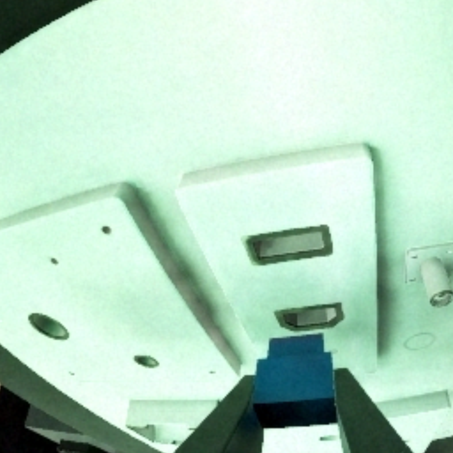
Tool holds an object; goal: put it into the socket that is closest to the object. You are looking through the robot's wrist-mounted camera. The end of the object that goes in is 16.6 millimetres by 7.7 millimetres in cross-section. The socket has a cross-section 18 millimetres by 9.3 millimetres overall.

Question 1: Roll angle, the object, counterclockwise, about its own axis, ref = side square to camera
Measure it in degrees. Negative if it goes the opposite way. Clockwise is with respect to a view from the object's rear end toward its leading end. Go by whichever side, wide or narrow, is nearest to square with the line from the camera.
+11
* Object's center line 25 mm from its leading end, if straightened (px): (300, 421)
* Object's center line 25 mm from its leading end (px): (296, 409)
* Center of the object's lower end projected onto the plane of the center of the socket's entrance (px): (296, 303)
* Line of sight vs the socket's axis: 56°
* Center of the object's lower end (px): (298, 344)
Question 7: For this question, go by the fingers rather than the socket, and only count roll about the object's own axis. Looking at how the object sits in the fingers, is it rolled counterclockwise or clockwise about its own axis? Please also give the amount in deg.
Counterclockwise, 2°
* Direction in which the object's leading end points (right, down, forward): [-0.01, -0.47, 0.88]
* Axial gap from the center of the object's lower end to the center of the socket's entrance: 16.1 mm
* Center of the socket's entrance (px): (309, 318)
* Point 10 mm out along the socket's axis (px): (311, 343)
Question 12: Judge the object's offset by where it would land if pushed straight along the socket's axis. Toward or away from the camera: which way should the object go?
Away from the camera
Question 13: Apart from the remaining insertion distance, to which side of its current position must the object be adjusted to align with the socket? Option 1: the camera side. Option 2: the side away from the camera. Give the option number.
2
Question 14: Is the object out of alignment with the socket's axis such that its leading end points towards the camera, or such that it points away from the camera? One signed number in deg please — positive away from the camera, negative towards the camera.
+17
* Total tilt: 17°
